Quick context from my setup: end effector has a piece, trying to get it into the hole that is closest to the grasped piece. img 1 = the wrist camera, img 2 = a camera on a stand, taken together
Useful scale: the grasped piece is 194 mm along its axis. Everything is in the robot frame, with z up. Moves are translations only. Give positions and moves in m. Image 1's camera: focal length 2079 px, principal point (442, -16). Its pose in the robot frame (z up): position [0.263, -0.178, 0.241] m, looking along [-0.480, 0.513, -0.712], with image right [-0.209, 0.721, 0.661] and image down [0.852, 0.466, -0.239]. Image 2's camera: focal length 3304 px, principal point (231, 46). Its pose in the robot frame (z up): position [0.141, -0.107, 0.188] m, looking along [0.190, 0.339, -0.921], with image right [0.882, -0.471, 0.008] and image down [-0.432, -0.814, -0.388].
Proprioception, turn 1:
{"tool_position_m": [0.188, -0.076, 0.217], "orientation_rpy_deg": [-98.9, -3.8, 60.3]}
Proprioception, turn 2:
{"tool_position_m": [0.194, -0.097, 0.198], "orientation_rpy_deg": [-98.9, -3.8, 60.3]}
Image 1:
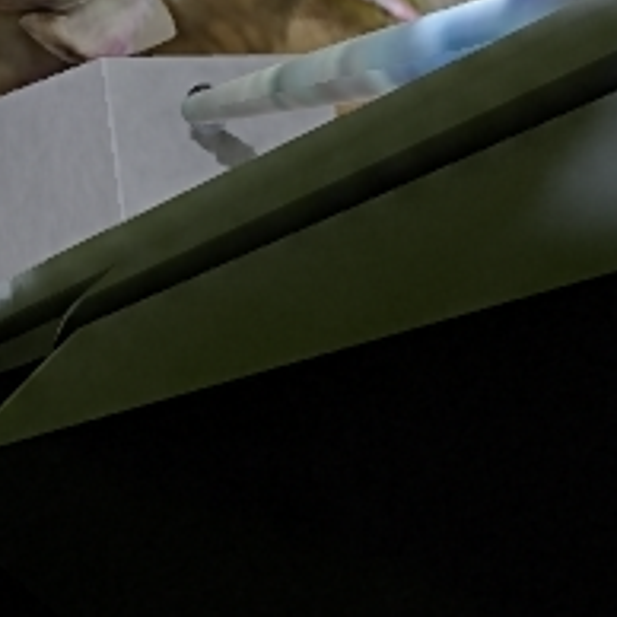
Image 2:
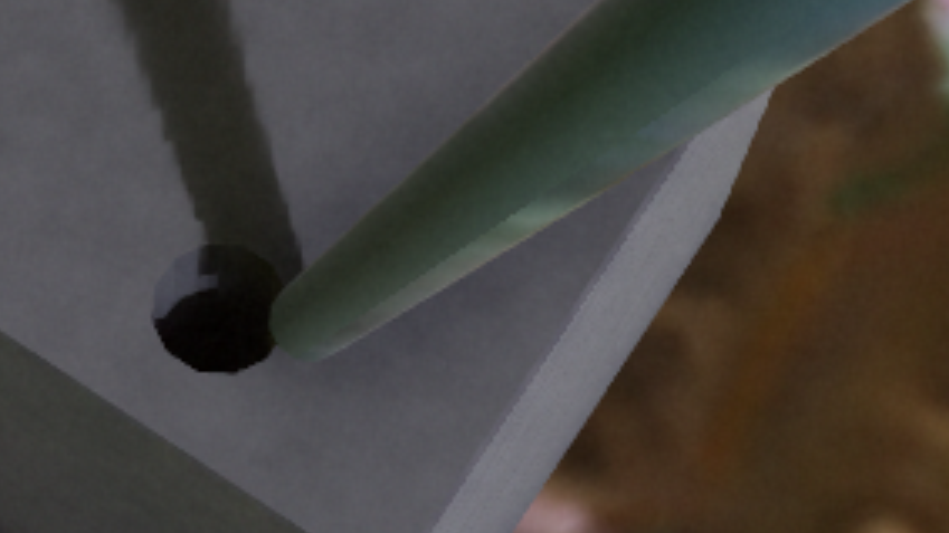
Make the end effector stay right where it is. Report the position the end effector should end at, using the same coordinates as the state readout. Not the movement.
[0.194, -0.097, 0.198]

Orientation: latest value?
[-98.9, -3.8, 60.3]

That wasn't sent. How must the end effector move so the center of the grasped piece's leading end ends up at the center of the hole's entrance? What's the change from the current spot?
[-0.002, 0.003, -0.003]
